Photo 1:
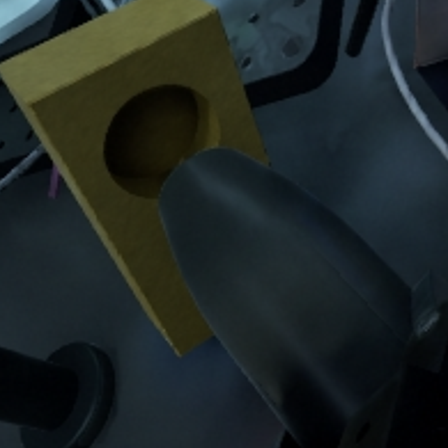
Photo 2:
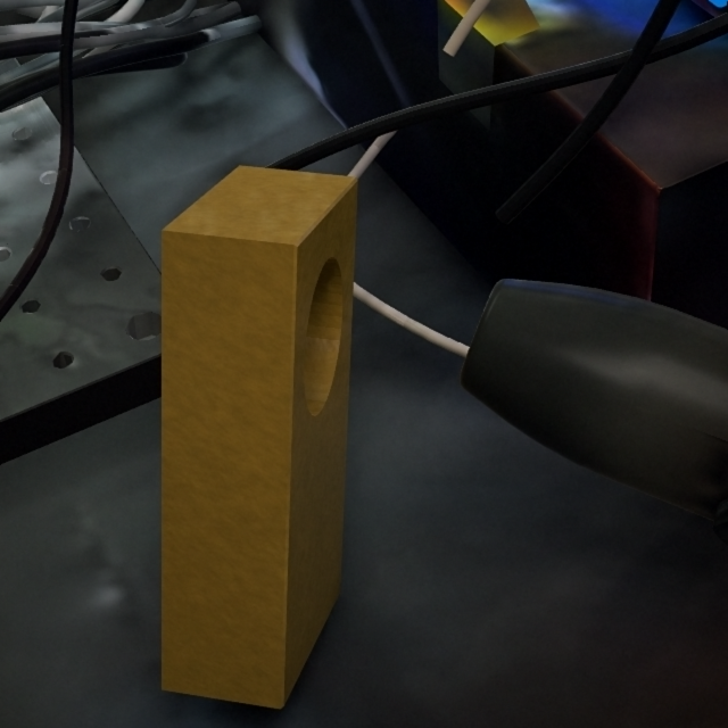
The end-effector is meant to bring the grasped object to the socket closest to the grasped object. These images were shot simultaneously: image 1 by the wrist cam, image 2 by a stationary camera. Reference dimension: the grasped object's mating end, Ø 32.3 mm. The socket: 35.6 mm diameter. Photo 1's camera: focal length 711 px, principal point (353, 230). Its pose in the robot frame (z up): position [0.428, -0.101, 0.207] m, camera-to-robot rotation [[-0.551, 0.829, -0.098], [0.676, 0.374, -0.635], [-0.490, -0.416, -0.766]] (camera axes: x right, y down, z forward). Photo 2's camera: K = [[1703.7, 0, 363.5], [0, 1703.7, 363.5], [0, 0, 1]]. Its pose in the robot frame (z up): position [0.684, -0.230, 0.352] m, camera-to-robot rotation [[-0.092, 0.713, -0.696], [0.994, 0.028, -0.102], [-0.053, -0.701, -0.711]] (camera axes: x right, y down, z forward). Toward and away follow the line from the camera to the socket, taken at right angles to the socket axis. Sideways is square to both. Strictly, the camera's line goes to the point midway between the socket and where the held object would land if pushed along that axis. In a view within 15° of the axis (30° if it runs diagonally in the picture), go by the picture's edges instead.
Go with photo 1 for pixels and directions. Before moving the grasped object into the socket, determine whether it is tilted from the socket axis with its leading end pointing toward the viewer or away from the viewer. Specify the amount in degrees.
toward, 15°
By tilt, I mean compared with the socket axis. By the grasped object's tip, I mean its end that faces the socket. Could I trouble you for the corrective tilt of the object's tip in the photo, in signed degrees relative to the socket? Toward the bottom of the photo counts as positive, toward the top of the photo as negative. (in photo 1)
+5°
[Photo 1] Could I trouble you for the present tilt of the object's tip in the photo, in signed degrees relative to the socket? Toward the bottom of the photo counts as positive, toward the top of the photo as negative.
-5°
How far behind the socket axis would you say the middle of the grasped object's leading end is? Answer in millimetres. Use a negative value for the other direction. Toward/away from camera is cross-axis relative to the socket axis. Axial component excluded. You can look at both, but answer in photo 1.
-8
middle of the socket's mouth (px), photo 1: (164, 143)
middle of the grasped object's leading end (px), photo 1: (200, 184)
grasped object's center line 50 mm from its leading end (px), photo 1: (323, 325)
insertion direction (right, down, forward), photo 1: [-0.60, -0.48, 0.64]
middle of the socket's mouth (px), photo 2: (324, 336)
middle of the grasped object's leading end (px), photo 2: (477, 330)
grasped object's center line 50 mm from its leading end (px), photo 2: (696, 415)
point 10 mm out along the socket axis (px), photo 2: (367, 341)
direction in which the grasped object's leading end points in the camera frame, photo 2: [-0.93, -0.36, 0.09]
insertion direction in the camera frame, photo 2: [-0.97, -0.12, 0.19]
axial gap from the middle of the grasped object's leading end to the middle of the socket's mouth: 35 mm
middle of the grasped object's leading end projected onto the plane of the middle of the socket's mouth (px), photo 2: (320, 312)
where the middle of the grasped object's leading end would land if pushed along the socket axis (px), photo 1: (143, 130)
